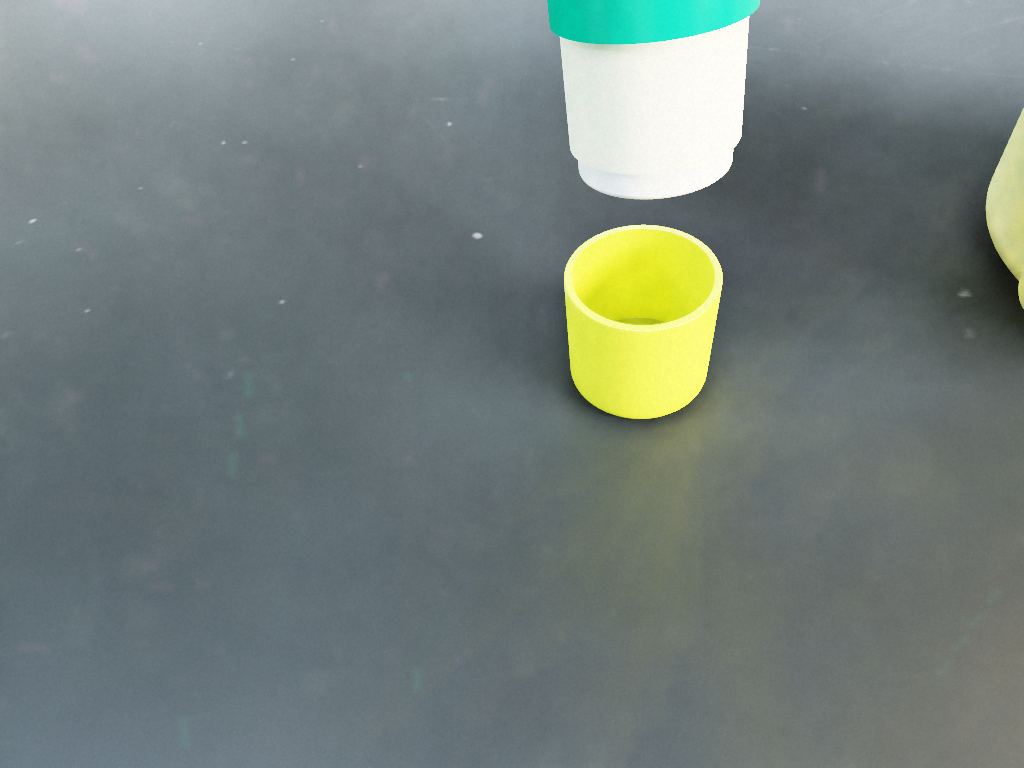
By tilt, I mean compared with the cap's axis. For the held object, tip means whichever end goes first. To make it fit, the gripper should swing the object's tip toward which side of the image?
Left

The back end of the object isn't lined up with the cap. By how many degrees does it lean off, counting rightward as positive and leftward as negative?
-4°

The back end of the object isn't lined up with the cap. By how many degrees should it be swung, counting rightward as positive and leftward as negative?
+4°

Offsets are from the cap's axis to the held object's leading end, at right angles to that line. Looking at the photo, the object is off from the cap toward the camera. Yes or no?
Yes

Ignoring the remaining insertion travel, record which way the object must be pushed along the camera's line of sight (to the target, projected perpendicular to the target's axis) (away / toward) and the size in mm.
Away, 2.7 mm

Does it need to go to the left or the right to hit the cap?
left

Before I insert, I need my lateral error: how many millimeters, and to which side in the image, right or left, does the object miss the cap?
1.1 mm, right

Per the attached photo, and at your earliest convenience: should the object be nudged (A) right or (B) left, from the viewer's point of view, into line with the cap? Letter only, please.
B

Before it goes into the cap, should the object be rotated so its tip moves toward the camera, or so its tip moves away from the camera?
It should be rotated so its tip moves away from the camera.

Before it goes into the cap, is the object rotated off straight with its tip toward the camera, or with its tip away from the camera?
It's rotated with its tip toward the camera.

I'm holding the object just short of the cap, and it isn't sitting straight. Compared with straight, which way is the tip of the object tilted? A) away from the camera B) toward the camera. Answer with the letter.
B
